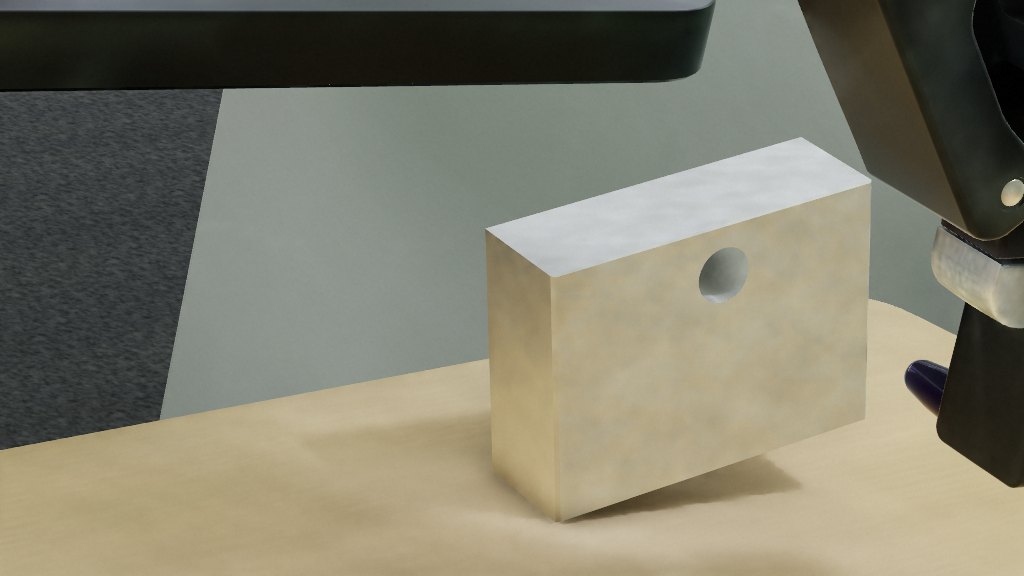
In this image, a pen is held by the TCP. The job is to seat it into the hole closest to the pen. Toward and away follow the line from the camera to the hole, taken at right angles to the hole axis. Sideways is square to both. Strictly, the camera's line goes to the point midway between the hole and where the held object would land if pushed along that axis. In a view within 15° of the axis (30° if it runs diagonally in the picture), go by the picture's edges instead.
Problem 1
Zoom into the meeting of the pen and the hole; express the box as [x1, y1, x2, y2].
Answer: [664, 120, 1024, 480]
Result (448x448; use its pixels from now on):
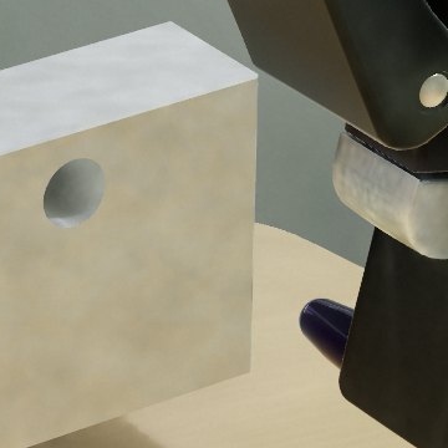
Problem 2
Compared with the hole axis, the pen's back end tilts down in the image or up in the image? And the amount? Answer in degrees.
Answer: 0°
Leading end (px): (311, 313)
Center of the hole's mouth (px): (74, 193)
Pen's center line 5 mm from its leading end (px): (333, 329)
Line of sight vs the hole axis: 43°
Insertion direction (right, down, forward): [-0.52, -0.39, 0.77]
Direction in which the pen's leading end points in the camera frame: [-0.51, -0.39, 0.77]
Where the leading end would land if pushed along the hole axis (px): (82, 160)
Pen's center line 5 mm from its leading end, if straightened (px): (334, 328)
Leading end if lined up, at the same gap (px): (301, 347)
